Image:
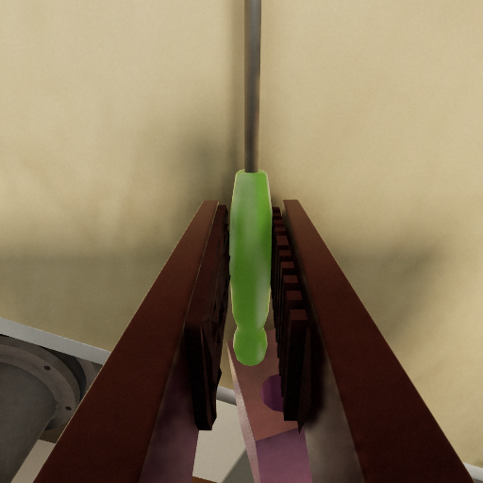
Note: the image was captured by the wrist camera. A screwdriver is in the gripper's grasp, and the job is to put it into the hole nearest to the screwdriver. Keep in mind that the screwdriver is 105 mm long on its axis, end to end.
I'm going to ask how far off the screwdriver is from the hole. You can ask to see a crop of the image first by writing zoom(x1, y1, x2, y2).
zoom(180, 220, 400, 440)
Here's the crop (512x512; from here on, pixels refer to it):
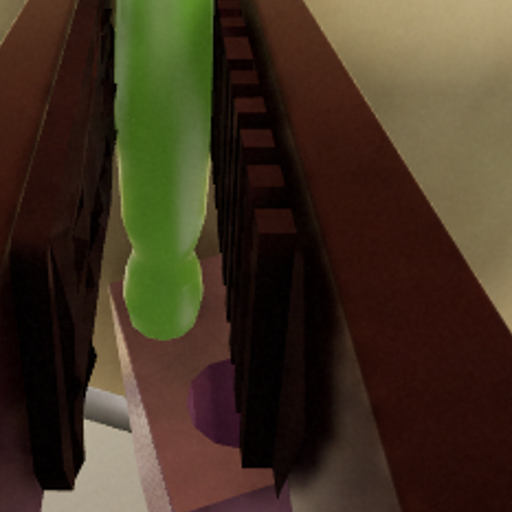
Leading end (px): [162, 315]
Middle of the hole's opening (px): [237, 400]
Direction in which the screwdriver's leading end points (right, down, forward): [0.01, 0.90, 0.44]
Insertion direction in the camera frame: [0.10, 0.90, 0.42]
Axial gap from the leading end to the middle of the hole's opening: 7.4 mm
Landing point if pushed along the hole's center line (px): [167, 355]
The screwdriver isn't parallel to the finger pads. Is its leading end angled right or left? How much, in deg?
1 degree left
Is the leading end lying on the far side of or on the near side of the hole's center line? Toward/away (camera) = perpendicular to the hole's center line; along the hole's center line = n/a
Far side
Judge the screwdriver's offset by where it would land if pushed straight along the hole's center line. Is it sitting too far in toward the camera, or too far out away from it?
Too far out away from it
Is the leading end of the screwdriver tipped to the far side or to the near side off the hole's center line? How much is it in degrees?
1 degree to the far side
